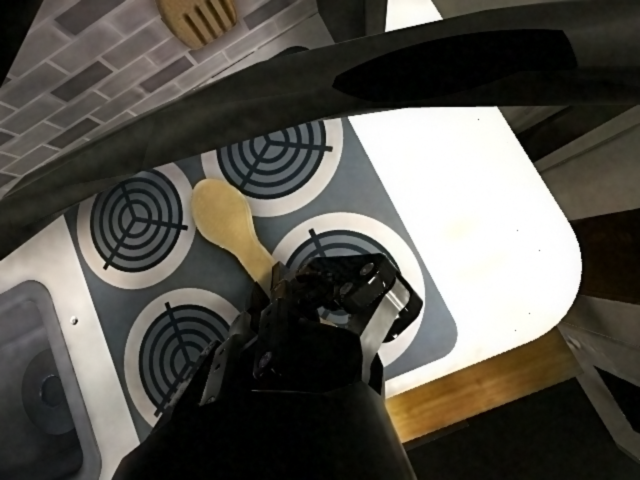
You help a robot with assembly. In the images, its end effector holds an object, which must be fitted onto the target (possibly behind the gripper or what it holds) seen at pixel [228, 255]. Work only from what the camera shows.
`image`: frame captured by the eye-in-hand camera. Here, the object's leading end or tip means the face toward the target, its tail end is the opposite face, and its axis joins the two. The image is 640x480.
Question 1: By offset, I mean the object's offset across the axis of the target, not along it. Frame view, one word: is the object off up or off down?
down

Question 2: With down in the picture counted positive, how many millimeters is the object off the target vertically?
10.1 mm

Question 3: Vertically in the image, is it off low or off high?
Low

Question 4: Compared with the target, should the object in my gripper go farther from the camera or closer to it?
It should go farther from the camera.

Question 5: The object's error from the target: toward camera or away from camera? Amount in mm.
Toward camera, 31.7 mm.

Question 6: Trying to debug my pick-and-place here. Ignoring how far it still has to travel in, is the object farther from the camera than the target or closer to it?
Closer
